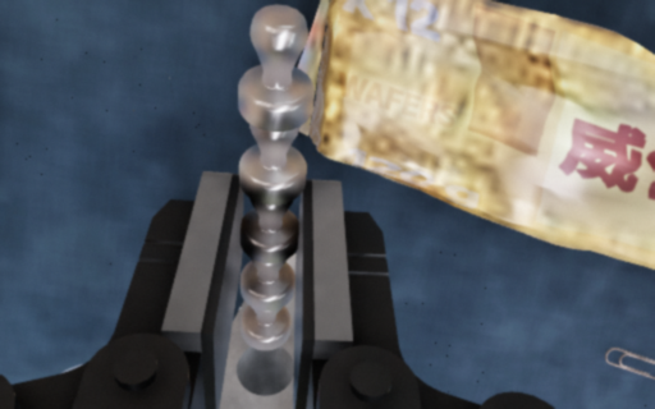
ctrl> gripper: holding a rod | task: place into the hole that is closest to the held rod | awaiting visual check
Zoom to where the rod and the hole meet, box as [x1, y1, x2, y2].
[130, 159, 380, 409]
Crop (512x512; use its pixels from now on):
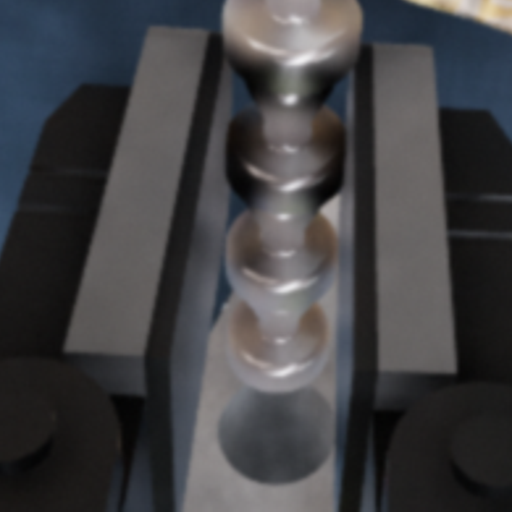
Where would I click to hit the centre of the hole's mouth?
[277, 429]
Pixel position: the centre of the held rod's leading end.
[277, 350]
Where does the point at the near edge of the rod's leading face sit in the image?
[276, 396]
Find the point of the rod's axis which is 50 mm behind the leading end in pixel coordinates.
[292, 25]
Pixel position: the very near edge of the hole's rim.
[276, 485]
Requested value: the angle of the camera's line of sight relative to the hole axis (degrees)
28°
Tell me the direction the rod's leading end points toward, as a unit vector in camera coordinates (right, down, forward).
[-0.10, 0.67, 0.74]
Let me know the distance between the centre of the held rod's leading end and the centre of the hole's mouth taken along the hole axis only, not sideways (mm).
21 mm
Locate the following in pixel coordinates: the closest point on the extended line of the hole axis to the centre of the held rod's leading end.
[279, 337]
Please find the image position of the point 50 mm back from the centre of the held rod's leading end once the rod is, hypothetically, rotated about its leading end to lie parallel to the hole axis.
[285, 22]
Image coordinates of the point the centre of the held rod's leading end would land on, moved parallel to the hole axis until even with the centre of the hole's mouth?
[275, 441]
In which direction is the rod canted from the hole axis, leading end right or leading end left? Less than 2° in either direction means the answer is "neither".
neither
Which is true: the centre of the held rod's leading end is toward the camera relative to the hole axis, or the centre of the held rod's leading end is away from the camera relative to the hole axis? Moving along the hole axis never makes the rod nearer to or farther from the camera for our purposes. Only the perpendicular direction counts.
Toward
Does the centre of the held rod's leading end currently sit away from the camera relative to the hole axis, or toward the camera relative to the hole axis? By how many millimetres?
Toward, 2 mm
